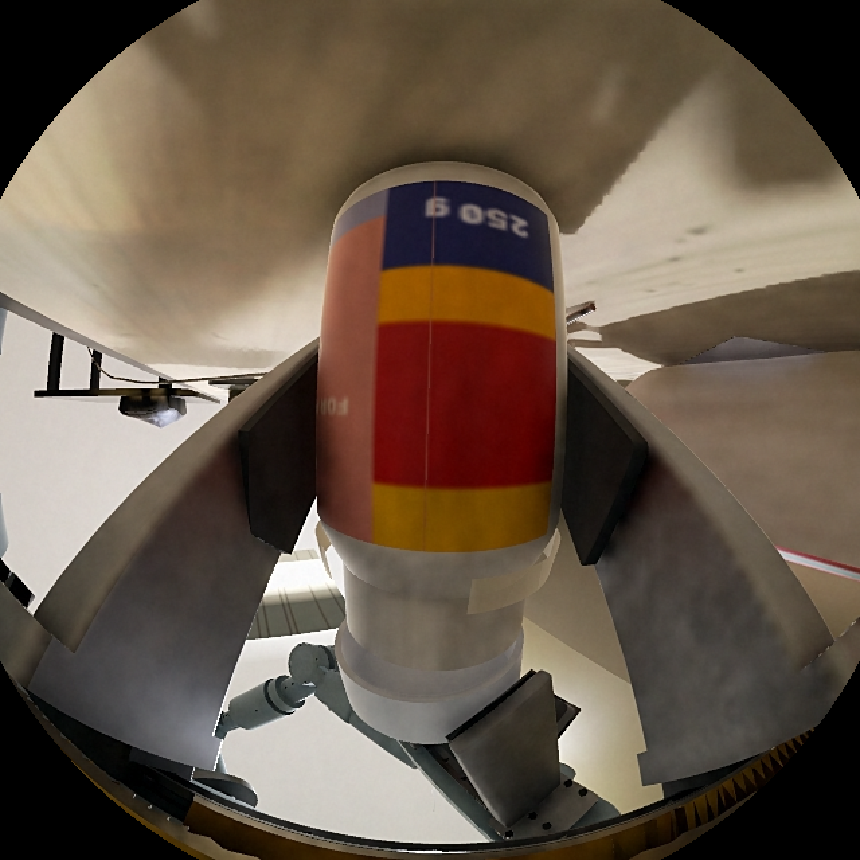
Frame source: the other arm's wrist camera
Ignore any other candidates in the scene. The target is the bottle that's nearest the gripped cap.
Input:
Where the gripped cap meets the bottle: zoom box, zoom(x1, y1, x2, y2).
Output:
zoom(190, 440, 520, 770)
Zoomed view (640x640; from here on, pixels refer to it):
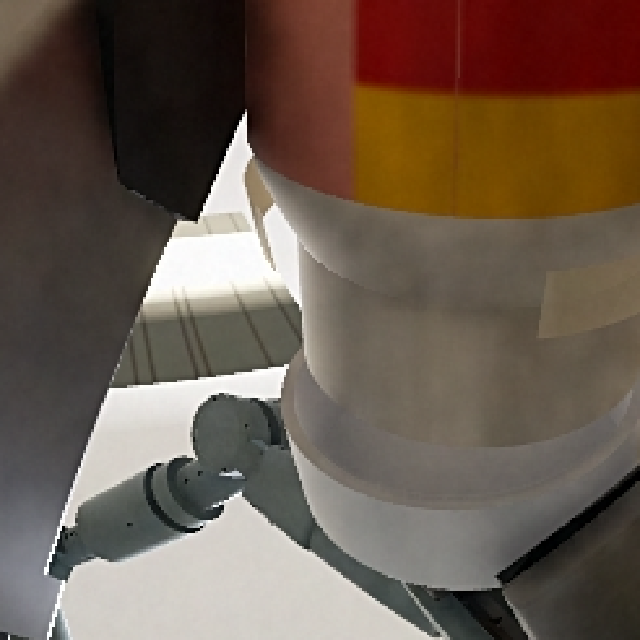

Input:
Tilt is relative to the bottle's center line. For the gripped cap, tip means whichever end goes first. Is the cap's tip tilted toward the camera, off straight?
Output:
Yes.

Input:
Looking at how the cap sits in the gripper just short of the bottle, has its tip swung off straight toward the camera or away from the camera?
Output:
Its tip has swung 3° toward the camera.

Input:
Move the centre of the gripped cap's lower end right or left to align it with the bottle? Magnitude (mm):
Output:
1.5 mm right

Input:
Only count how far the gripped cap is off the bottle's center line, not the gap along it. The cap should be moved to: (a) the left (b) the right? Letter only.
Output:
b

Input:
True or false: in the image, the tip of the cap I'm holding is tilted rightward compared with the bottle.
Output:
False

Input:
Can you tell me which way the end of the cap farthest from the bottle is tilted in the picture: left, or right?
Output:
Right

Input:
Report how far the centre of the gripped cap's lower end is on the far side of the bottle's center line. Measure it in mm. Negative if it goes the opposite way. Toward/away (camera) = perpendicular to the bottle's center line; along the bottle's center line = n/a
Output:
+0.7

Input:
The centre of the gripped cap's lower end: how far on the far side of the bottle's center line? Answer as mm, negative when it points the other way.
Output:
+0.7

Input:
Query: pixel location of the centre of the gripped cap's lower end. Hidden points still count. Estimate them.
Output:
(462, 374)

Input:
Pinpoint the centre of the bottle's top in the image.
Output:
(474, 338)

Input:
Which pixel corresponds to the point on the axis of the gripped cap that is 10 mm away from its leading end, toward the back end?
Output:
(466, 422)

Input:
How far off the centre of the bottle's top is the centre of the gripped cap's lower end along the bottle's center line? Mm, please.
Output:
7.0 mm

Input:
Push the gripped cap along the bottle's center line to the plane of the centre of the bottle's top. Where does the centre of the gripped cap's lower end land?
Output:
(463, 335)

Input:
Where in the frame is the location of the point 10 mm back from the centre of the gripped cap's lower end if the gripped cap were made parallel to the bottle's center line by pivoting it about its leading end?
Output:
(460, 424)

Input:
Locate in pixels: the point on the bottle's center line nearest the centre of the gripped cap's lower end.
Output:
(472, 377)
